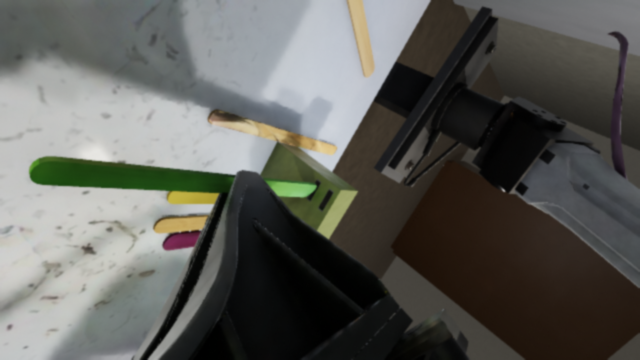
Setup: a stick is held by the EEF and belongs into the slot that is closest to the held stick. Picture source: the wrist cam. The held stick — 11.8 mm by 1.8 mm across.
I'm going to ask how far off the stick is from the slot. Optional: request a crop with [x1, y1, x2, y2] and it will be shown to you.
[250, 150, 350, 250]
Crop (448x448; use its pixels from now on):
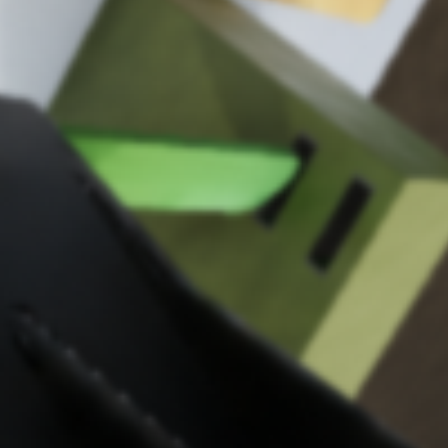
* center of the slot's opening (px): [285, 181]
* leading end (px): [279, 181]
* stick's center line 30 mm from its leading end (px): [149, 171]
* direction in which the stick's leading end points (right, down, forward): [0.51, 0.07, 0.86]
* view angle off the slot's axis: 33 degrees
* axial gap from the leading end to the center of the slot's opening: 0.3 mm
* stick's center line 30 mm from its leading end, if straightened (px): [145, 174]
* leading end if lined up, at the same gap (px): [284, 181]
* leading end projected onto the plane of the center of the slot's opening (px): [280, 181]
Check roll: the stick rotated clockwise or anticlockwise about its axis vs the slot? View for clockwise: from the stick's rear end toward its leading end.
clockwise
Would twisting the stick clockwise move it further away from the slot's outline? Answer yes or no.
Yes
